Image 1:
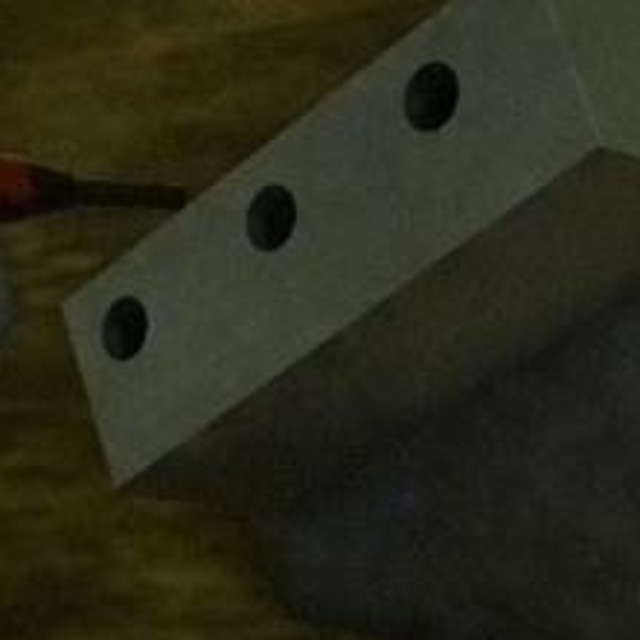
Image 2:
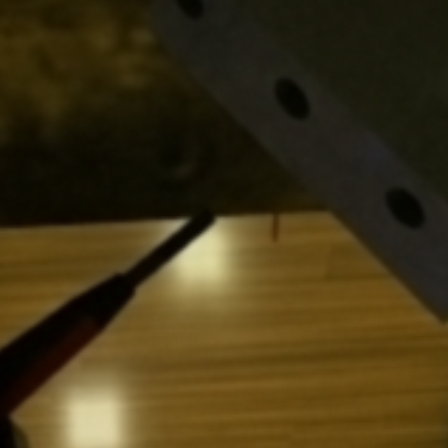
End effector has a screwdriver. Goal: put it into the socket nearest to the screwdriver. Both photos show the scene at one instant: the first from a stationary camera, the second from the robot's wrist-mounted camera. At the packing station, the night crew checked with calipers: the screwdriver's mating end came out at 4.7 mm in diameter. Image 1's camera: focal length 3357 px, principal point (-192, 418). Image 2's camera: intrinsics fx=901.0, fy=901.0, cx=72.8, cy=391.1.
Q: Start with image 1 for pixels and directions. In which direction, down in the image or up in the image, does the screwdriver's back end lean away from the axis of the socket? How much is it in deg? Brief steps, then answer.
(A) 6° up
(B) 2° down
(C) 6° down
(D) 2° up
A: Leading end at (177, 198)
20 mm back along its center line: (37, 188)
If it were straight, that would be at (31, 165)
The difference has a component of 20.9 px down in the image
At about 10.38 px/mm, that's 20.9 / 10.38 = 2.0 mm
Its back end leans asin(2.0 / 20) = 6° that way, so its leading end points up in the image
So: C

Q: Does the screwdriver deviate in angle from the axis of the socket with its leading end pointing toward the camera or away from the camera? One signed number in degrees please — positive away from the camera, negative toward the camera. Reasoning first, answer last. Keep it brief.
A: If it were straight, the screwdriver would be seen about 46° from end-on
It's seen about 42° from end-on
Its back end leans 46 - 42 = 4° toward the camera, so its leading end points away from the camera
So: 4

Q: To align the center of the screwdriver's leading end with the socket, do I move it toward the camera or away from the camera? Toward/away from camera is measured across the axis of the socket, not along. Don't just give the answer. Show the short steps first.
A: Image 1: leading end at (177, 198), socket at (271, 217)
Image 2: leading end at (210, 215), socket at (291, 99)
Let g be the gap along the axis, d the offset away from image 1's camera, and s the offset downward in image 1
s ≈ 0.1 mm
In image 1 it looks 9.5 mm out along the axis: 0.7 g + 0.71 d = 9.5
In image 2 it looks 18.9 mm out along the axis: 0.86 g - 0.18 d + 0.47 s = 18.9
Solving: g = 20.5 mm, d = -6.8 mm
So: away
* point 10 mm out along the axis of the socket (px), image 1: (204, 203)
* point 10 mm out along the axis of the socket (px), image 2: (242, 136)
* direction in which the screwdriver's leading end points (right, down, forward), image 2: [0.77, -0.64, 0.03]
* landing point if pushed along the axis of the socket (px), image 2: (308, 138)
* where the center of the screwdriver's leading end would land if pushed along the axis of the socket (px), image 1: (316, 228)

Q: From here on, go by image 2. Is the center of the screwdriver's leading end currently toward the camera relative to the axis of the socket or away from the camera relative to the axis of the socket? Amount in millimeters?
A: 2.7 mm away
